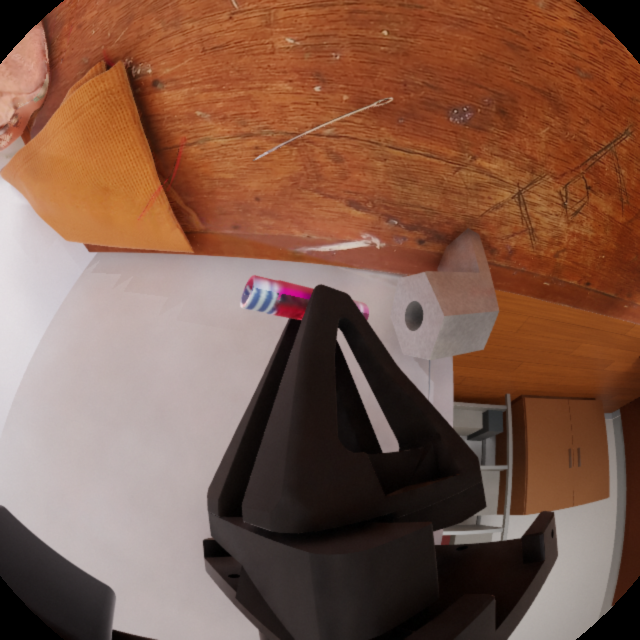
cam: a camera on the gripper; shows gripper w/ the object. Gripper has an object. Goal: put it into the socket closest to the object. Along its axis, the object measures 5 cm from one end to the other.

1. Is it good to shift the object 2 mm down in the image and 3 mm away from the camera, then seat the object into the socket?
No. Swing the object's back end 12.5° down in the image and 18.4° away from the camera, pivoting on its leading end. Then make that move, and guide it straight in.
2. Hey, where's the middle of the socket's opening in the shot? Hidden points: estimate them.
(413, 316)
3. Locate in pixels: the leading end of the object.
(359, 315)
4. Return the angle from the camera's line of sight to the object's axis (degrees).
48.9
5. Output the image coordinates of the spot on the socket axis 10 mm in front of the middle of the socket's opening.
(396, 317)
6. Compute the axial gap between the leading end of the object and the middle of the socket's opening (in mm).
30
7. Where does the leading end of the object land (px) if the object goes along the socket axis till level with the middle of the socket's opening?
(416, 311)
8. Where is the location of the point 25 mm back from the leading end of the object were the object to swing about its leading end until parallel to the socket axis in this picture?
(301, 320)
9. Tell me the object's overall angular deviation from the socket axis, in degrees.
22.1
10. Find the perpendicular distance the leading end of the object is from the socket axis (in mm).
4
